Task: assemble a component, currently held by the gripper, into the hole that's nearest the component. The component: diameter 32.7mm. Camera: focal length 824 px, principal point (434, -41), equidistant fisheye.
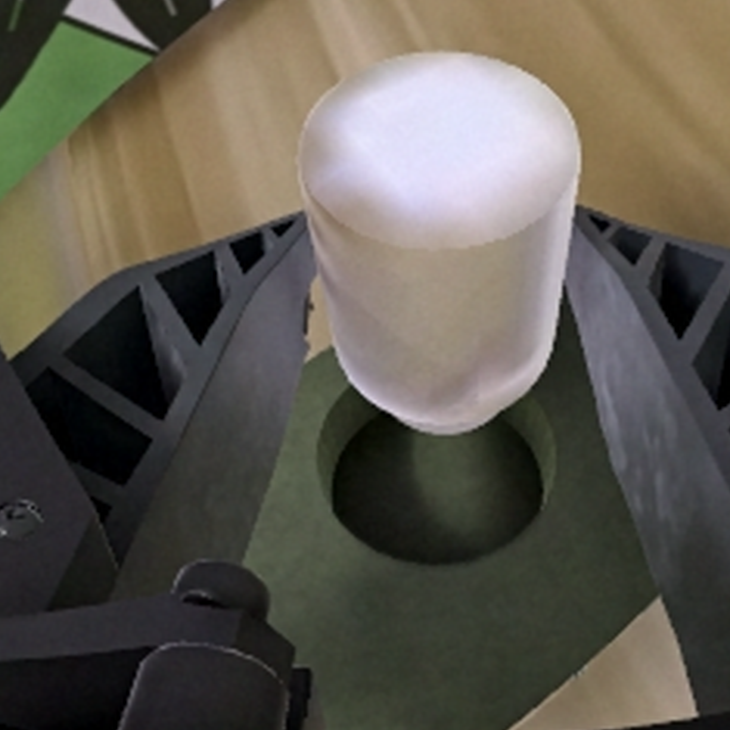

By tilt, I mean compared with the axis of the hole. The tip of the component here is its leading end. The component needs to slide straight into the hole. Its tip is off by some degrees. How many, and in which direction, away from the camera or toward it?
4 degrees, toward the camera.
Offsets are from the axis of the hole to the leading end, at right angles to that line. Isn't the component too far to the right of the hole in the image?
Yes
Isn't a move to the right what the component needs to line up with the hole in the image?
No
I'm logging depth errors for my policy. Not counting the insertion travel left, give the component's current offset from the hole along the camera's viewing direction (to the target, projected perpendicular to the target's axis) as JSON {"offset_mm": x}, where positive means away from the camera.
{"offset_mm": 13.7}
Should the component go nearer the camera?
Yes
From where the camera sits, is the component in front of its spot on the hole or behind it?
behind
